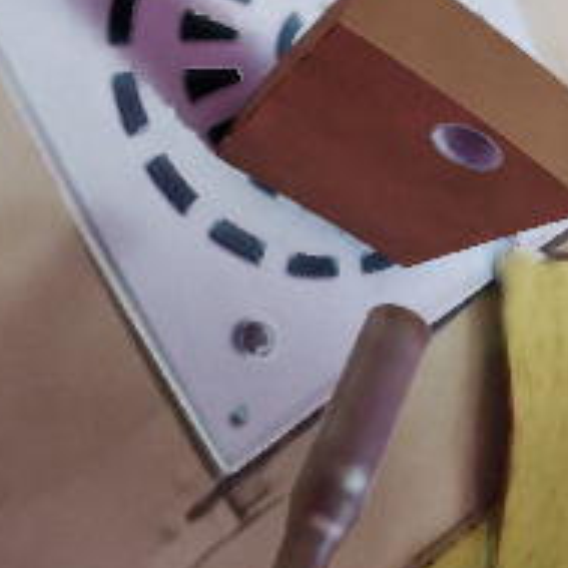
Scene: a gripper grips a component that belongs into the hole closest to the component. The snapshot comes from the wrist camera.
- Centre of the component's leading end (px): (401, 320)
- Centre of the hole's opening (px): (466, 146)
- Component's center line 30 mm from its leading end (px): (332, 487)
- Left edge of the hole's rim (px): (434, 133)
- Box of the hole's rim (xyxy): [434, 125, 497, 167]
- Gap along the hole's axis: 34.6 mm
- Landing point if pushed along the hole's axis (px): (478, 153)
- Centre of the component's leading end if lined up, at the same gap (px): (388, 314)
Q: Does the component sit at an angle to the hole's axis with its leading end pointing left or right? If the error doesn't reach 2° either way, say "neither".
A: neither
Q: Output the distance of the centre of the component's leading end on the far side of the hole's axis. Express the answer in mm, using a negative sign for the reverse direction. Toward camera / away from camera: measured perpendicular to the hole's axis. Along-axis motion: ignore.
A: 0.3
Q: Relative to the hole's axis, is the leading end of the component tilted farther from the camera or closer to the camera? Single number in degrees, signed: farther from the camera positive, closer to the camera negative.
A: 10
